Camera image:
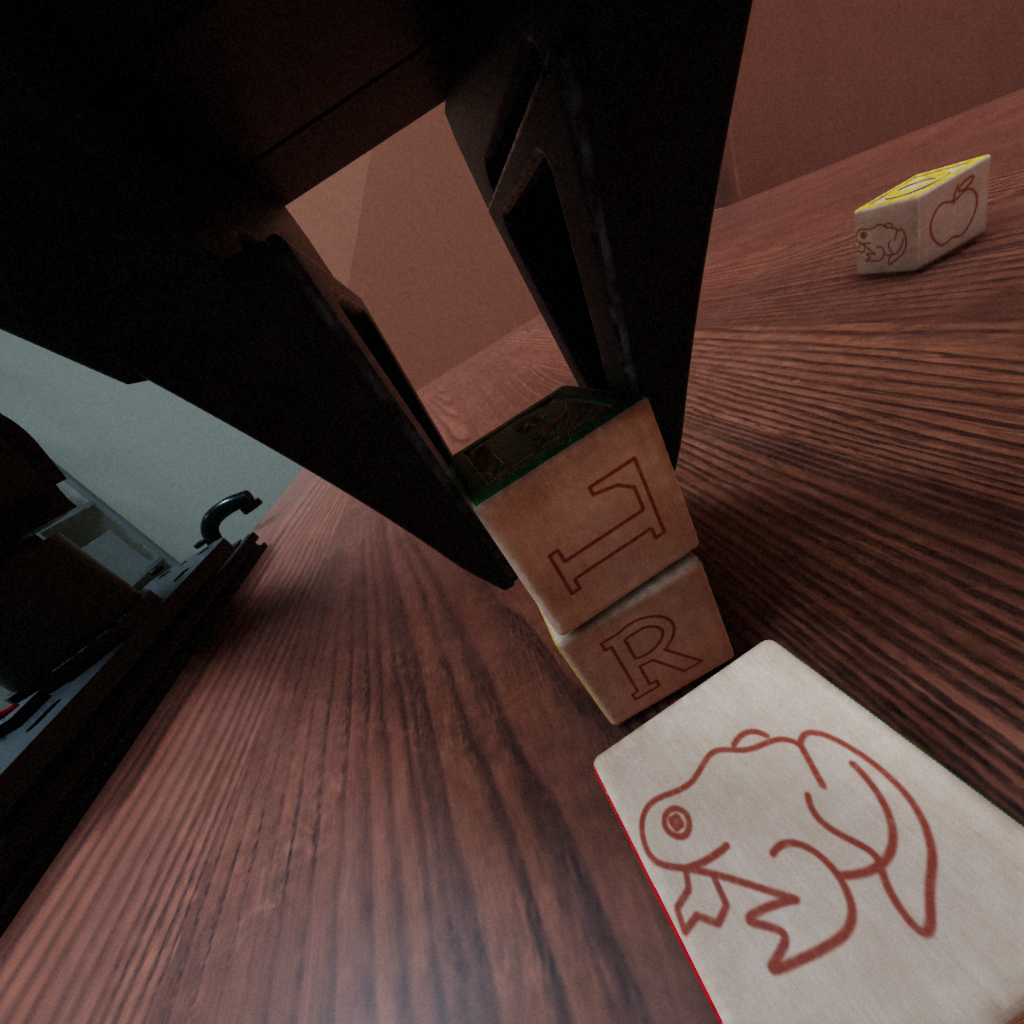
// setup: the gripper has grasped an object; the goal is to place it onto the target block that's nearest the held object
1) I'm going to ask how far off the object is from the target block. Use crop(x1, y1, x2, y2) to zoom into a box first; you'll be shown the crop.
crop(420, 390, 740, 710)
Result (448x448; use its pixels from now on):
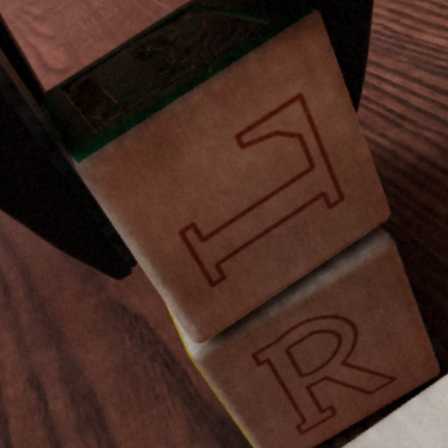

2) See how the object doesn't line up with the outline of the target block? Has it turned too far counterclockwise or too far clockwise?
counterclockwise

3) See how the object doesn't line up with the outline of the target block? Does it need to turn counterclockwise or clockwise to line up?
clockwise

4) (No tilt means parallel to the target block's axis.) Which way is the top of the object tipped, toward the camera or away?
away

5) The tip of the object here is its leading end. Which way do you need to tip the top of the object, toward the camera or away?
toward

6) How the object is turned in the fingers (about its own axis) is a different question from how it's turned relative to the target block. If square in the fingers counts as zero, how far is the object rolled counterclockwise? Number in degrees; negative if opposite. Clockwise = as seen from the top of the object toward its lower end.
7.0

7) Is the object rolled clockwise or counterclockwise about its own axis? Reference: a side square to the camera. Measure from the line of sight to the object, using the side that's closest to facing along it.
Counterclockwise

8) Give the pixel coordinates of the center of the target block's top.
(243, 234)

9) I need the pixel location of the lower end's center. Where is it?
(243, 231)

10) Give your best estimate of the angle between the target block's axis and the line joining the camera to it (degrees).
50.9

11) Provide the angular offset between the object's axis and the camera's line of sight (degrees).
52.7

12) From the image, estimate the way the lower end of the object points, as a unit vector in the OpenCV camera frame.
[0.47, 0.77, 0.44]

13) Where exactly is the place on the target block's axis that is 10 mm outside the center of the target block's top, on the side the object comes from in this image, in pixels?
(216, 184)

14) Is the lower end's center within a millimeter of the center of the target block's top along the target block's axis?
Yes

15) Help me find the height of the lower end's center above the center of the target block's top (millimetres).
0

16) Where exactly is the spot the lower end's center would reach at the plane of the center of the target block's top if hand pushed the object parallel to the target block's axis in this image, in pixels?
(244, 233)

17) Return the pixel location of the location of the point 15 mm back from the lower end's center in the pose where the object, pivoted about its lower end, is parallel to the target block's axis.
(202, 153)

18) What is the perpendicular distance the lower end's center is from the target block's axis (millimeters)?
0
